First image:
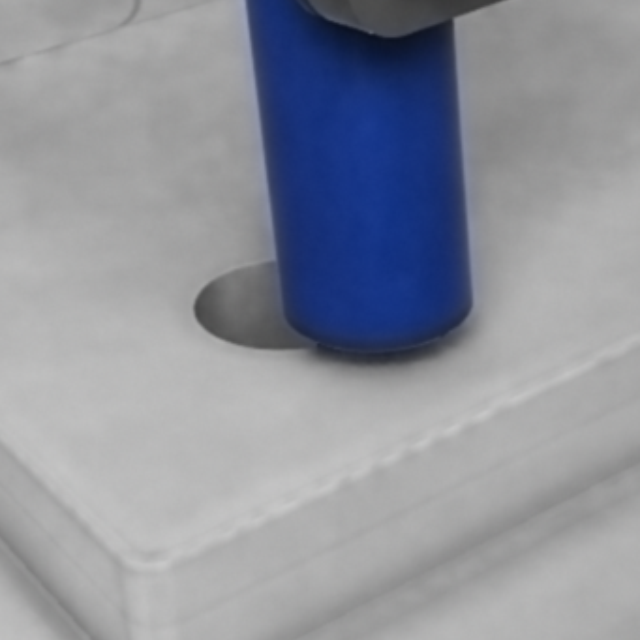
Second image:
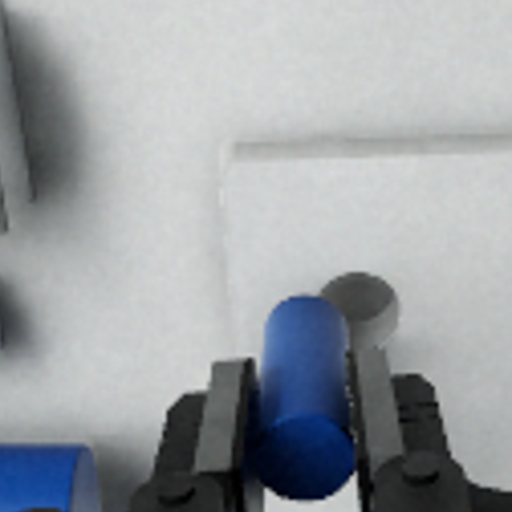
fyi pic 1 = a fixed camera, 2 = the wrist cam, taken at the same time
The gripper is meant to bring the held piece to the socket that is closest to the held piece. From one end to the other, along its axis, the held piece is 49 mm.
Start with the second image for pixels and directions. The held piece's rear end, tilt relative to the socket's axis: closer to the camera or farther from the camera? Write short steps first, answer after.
If it were straight, the held piece would be seen about 26° from end-on
It's seen about 24° from end-on
Its rear end leans 26 - 24 = 2° closer to the camera, so its leading end points farther from the camera
Answer: Closer
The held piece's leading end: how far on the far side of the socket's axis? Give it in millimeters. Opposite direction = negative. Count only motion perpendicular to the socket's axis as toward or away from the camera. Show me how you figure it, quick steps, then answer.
The second image: leading end at (305, 332), socket at (357, 312)
The first image: leading end at (376, 305), socket at (285, 300)
Let g be the gap along the axis, d the offset away from the second image's camera, and s the offset to the right in the second image
s ≈ -10.1 mm
In the second image it looks 3.1 mm out along the axis: 0.42 g + 0.91 d + 0.05 s = 3.1
In the first image it looks -0.9 mm out along the axis: 0.87 g + 0.26 d + 0.41 s = -0.9
Solving: g = 2.9 mm, d = 2.6 mm
Answer: 2.6
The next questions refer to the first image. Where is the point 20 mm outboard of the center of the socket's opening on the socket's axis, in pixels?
(268, 100)
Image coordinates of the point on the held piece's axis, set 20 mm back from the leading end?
(356, 93)
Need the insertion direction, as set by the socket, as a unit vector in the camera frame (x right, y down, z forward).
[0.13, 0.93, 0.34]
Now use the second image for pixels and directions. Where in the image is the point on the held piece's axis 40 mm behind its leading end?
(305, 431)
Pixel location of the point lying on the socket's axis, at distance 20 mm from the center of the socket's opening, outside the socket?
(360, 358)
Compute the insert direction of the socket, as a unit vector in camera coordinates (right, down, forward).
[-0.04, -0.45, 0.89]
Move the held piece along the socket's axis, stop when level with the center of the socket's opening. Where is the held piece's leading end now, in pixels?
(305, 326)
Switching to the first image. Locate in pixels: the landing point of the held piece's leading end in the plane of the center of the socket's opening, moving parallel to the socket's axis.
(378, 334)
